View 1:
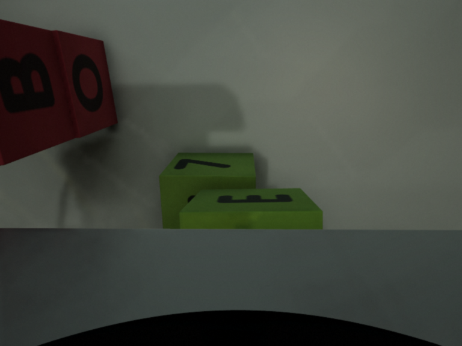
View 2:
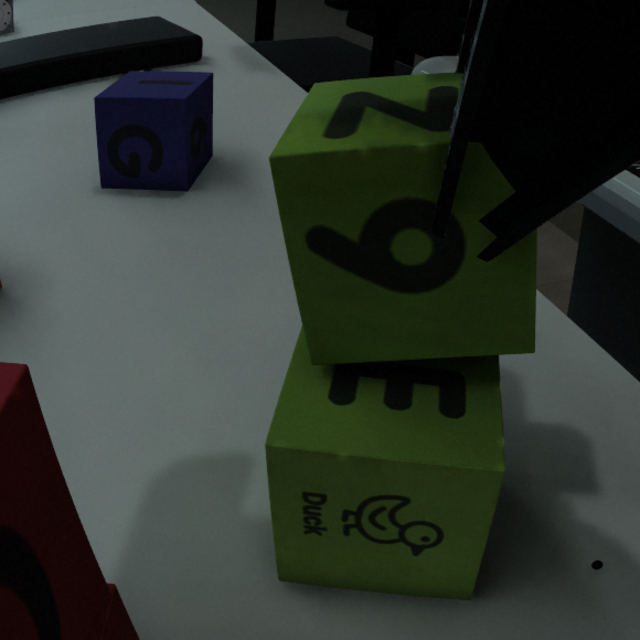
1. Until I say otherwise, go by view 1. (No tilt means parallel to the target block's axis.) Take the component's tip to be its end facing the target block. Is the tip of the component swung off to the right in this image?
Yes.
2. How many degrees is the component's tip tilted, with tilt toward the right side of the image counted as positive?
2.3°
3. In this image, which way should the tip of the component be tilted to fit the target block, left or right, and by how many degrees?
Left, 2.3 degrees
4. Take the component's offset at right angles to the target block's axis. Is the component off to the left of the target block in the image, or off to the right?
It's off to the right.
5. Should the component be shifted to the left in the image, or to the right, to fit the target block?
It should be shifted to the left.
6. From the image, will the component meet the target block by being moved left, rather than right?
Yes
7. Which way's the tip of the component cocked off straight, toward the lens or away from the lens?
Away
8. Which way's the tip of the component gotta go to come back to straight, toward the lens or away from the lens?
Toward
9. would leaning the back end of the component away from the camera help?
yes
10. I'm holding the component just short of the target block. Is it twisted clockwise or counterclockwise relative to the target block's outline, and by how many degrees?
Counterclockwise, 2.3 degrees.
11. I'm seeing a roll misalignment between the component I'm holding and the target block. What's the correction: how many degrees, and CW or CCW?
2.3° CW
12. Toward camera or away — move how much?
2.6 mm toward the camera.
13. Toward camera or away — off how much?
2.6 mm away from the camera.
